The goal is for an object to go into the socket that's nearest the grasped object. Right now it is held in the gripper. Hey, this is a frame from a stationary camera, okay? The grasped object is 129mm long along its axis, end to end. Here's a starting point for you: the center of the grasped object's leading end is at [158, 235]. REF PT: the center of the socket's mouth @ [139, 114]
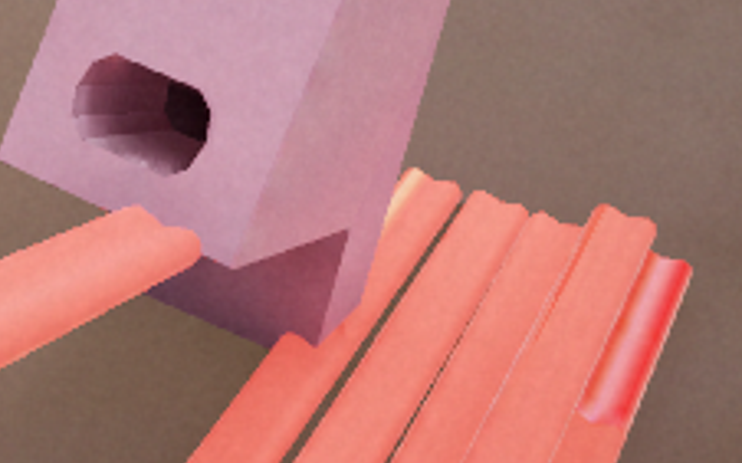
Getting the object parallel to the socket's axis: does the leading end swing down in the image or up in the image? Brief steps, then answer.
Leading end at [158, 235]
20 mm back along its center line: [56, 284]
If it were straight, that would be at [65, 260]
The difference has a component of 22.5 px down in the image
At about 16.14 px/mm, that's 22.5 / 16.14 = 1.4 mm
Its tail end leans asin(1.4 / 20) = 4° that way, so its leading end points up in the image
=> Down
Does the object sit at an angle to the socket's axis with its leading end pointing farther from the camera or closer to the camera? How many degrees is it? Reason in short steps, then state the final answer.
Leading end at [158, 235]
20 mm back along its center line: [56, 284]
If it were straight, that would be at [65, 260]
The difference has a component of 13.4 px farther from the camera
At about 15.15 px/mm, that's 13.4 / 15.15 = 0.9 mm
Its tail end leans asin(0.9 / 20) = 3° that way, so its leading end points closer to the camera
=> 3 deg closer
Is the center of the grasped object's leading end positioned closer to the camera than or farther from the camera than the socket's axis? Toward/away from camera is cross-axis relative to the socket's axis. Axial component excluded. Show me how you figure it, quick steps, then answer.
Leading end at [158, 235], socket at [139, 114]
Gap along the axis ≈ 5.0 mm
Pushed straight in, it lands at [178, 230]
Its miss has a component of 17.7 px closer to the camera
Scale that way ≈ 13.12 px/mm
Offset = 17.7 / 13.12 = 1.3 mm
=> Closer
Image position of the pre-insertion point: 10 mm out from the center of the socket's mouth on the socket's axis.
[97, 118]
